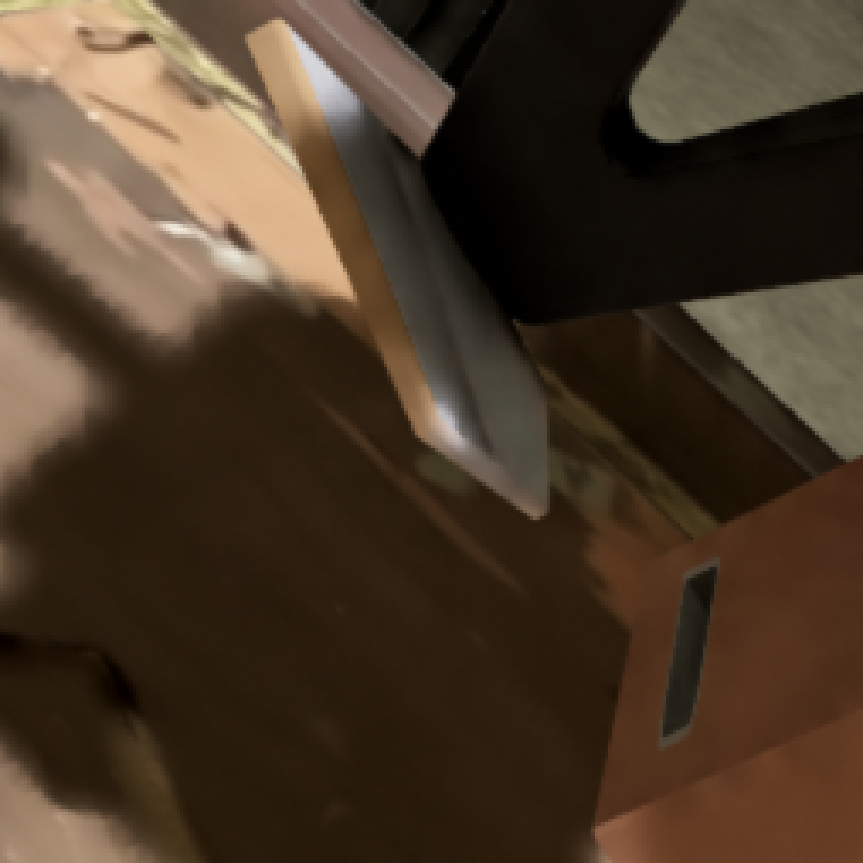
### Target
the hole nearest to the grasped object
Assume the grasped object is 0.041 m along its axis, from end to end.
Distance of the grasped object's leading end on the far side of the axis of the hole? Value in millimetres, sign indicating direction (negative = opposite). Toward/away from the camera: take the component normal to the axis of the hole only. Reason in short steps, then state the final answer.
Leading end at x=546, y=491, hole at x=690, y=646
Gap along the axis ≈ 18.5 mm
Pushed straight in, it lands at x=673, y=676
Its miss has a component of 15.3 px nearer to the camera
Scale that way ≈ 4.99 px/mm
Offset = 15.3 / 4.99 = 3.1 mm
Answer: -3.1
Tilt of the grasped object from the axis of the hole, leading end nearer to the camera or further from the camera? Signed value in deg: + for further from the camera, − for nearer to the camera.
11
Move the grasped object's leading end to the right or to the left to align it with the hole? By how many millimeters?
right, 2.4 mm
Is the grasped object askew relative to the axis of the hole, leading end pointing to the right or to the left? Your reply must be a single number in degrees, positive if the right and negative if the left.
-2
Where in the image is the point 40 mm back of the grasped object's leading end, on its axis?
x=270, y=46
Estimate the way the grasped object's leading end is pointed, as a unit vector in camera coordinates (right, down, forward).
[0.51, 0.70, 0.50]
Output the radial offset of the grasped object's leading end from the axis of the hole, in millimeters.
3.9 mm
